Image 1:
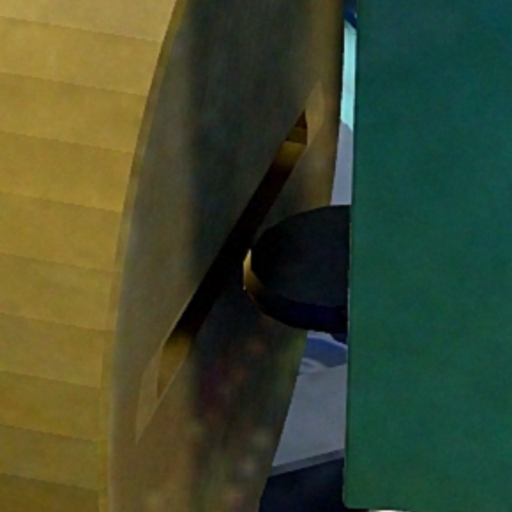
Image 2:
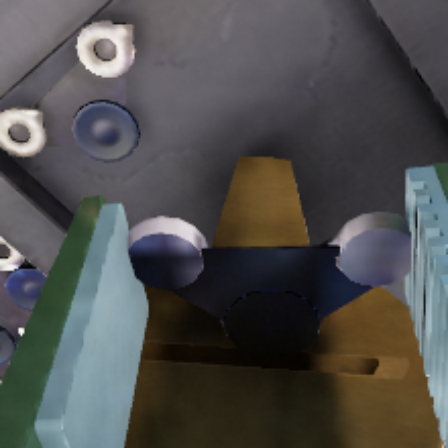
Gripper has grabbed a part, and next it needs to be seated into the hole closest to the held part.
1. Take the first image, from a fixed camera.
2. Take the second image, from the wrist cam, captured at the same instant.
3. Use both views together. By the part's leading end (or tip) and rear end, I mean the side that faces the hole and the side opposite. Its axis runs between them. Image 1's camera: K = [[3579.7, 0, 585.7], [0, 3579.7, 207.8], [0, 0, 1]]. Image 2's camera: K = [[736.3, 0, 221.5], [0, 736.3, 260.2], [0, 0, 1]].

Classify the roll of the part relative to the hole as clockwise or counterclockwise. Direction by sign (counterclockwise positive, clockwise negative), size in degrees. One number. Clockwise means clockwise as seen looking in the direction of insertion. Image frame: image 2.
1
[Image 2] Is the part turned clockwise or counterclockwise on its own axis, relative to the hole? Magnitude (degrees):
Counterclockwise, 1 degree
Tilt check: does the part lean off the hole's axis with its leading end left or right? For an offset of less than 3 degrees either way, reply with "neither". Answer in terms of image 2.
Right
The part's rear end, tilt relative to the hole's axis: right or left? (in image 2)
Left
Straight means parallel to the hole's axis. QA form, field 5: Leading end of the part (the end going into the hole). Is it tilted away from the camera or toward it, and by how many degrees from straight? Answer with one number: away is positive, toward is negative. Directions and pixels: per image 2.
4°
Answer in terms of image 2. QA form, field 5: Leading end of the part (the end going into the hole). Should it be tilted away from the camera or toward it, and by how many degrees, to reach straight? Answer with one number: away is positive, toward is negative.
-4°
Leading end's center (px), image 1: (243, 261)
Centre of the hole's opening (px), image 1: (237, 243)
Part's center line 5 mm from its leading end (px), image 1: (301, 264)
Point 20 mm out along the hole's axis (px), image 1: (464, 282)
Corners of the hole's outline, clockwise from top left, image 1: (308, 101), (307, 144), (157, 402), (157, 355)
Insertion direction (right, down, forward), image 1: [-0.98, -0.16, 0.15]
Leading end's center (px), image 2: (272, 353)
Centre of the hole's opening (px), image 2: (258, 358)
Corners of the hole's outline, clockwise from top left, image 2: (140, 341), (377, 358), (380, 375), (136, 358)
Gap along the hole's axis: 1.3 mm
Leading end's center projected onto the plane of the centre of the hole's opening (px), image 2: (271, 359)
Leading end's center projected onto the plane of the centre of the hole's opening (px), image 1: (228, 258)
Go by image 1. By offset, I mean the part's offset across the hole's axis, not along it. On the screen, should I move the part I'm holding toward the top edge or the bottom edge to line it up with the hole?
top
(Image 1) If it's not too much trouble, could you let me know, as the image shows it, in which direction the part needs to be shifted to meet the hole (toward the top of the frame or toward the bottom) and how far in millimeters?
Toward the top of the frame, 1.4 mm
